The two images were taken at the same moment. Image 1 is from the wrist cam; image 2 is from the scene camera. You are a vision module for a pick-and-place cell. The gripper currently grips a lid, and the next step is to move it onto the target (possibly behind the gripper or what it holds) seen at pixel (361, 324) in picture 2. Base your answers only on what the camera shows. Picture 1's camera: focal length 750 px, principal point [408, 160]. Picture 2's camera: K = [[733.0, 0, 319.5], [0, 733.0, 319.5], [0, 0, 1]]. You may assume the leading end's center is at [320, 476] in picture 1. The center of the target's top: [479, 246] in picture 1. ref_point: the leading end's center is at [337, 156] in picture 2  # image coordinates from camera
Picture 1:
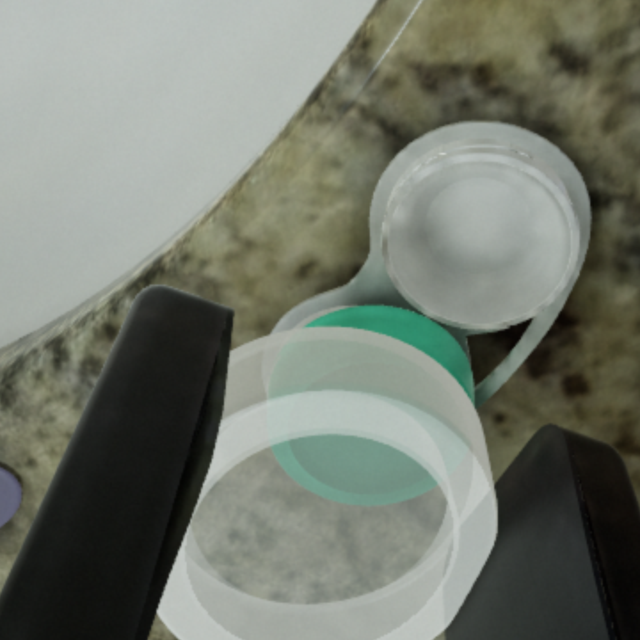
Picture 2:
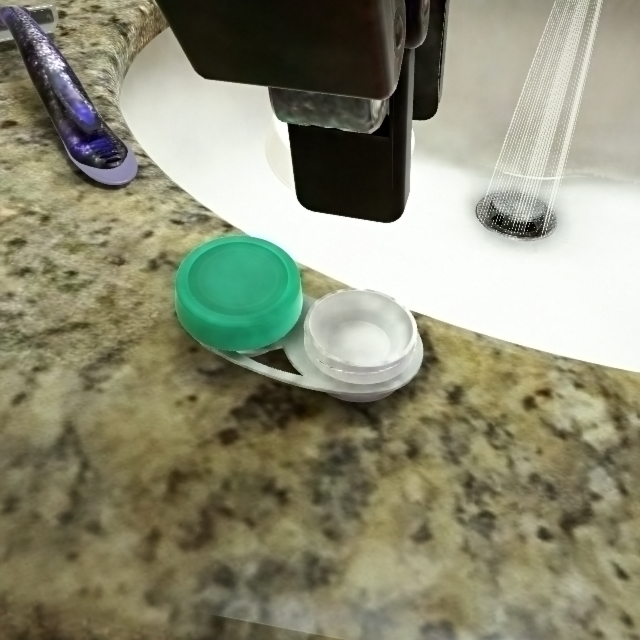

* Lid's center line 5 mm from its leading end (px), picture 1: [321, 515]
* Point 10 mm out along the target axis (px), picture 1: [481, 283]
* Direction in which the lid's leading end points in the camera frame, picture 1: [-0.13, -0.27, 0.95]
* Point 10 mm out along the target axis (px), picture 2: [365, 293]
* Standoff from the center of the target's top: 36.9 mm
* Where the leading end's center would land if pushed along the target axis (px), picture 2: [326, 284]
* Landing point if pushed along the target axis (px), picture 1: [367, 279]

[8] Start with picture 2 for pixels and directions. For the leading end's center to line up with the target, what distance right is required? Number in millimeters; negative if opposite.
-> 9.7

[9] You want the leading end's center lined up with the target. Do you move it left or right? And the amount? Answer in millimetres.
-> 9.7 mm right

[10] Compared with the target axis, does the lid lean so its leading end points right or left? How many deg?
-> 8° left

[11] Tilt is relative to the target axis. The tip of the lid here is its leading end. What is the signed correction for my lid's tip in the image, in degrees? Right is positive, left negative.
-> 8°

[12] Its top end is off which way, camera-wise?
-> Toward the camera.

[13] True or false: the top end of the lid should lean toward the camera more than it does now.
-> False

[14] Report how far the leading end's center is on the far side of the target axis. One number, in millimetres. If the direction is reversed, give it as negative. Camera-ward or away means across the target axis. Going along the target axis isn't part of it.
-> 13.3

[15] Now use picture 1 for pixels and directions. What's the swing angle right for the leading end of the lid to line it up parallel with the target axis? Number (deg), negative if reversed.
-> 11

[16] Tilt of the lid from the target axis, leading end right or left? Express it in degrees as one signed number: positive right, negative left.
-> -11

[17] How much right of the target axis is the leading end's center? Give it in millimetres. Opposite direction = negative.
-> -14.9

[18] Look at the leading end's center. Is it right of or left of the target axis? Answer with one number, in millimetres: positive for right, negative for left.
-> -14.9
